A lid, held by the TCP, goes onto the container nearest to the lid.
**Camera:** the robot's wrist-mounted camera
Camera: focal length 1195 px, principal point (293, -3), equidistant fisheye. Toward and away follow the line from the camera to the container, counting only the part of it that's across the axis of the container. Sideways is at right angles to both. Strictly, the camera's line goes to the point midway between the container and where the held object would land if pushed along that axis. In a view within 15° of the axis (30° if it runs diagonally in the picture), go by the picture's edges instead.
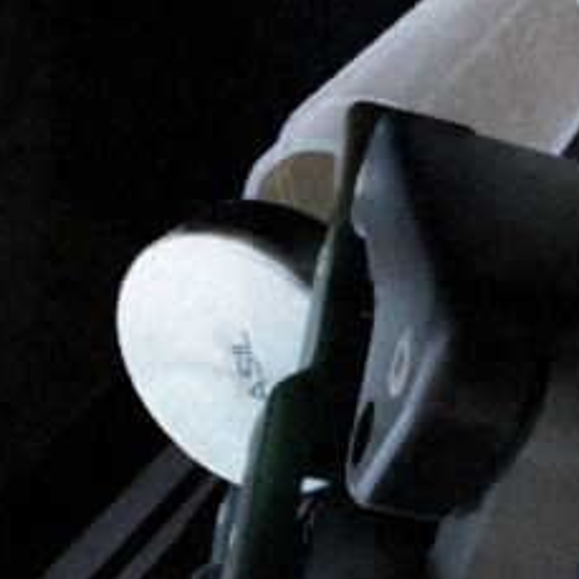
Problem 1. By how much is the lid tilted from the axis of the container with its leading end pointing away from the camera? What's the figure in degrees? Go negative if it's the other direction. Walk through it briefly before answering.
Leading end at (284, 329)
10 mm back along its center line: (248, 361)
If it were straight, that would be at (249, 368)
The difference has a component of 3.9 px towards the camera
At about 4.2 px/mm, that's 3.9 / 4.2 = 0.9 mm
Its rear end leans asin(0.9 / 10) = 5° that way, so its leading end points away from the camera
=> 5
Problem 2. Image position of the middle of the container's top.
(340, 240)
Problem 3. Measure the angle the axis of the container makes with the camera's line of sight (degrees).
45°
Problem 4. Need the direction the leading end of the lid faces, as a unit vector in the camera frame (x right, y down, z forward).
[0.52, -0.26, 0.82]
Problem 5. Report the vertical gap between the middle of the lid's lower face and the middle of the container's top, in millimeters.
24.0 mm
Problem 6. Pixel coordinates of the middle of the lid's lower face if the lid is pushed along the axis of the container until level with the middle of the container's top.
(359, 247)
